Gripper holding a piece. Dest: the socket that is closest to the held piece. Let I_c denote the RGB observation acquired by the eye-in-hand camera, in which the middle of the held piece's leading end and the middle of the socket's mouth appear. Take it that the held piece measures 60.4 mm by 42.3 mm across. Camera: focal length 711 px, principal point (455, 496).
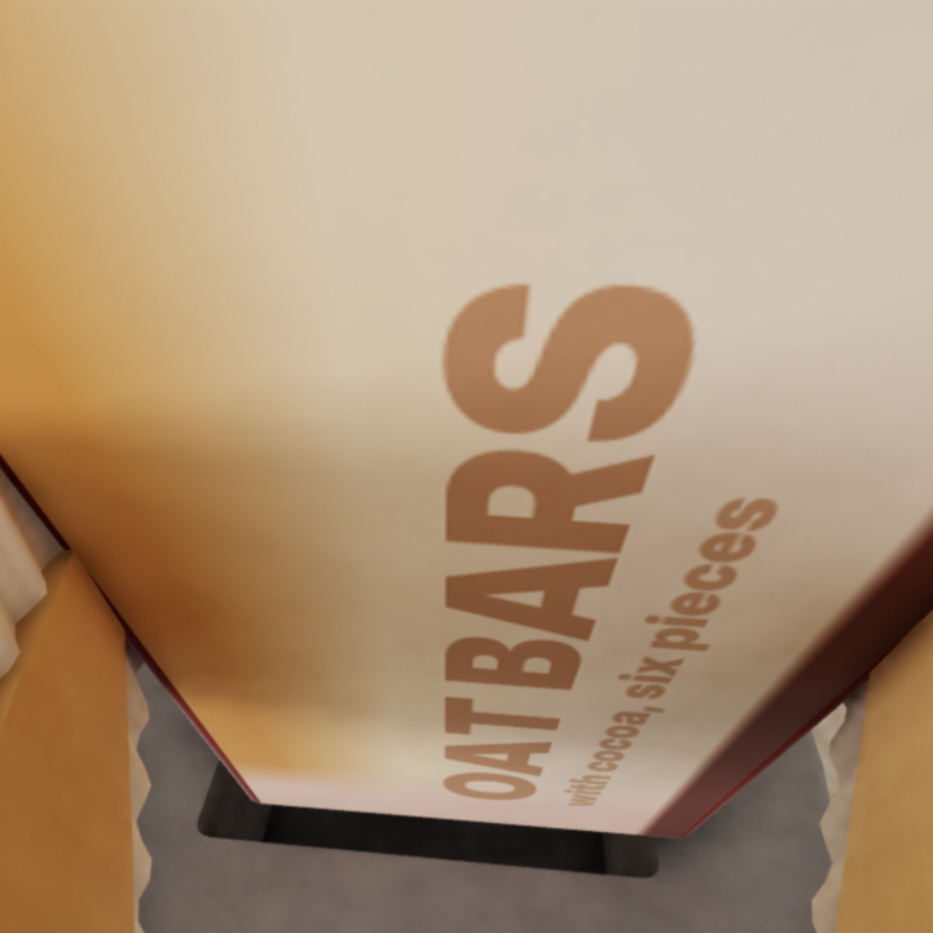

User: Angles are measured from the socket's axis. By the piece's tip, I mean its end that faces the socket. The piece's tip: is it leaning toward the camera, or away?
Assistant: away
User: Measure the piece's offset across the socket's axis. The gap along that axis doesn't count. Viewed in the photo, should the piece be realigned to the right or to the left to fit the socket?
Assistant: Left
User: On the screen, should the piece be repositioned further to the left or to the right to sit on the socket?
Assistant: It should be repositioned further to the left.
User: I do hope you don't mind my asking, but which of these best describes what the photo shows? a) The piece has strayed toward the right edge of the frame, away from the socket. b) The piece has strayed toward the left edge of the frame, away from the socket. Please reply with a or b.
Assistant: a
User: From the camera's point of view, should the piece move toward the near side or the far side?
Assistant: Toward the near side.
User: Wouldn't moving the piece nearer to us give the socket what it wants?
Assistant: Yes
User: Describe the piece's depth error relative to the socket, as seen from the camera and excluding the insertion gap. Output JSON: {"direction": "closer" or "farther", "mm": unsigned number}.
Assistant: {"direction": "farther", "mm": 2.1}
